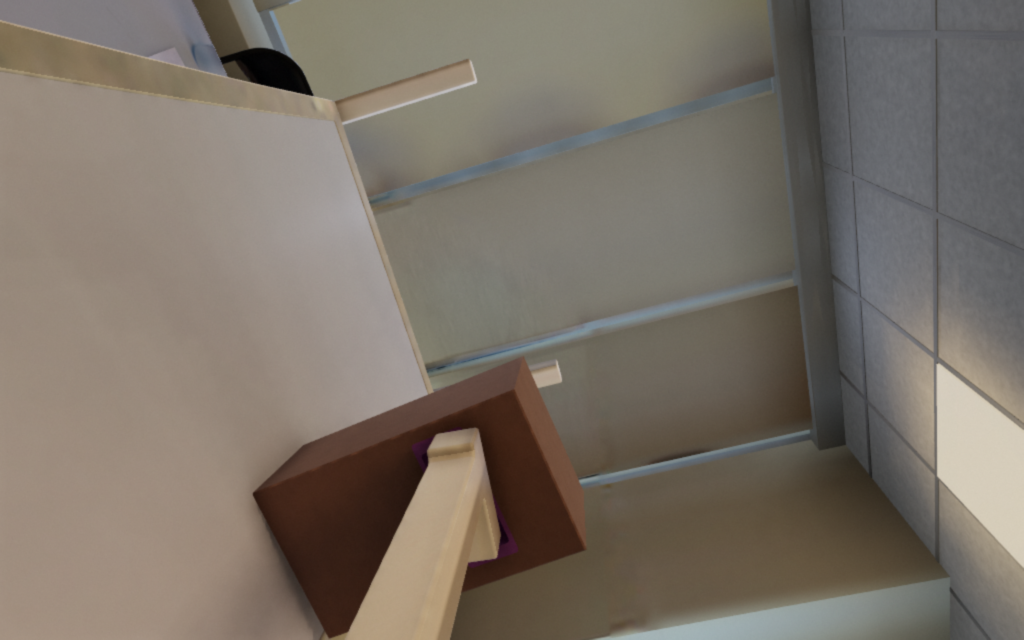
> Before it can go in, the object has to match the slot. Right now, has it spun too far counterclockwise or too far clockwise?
clockwise
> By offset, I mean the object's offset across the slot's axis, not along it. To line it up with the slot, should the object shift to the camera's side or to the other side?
the other side
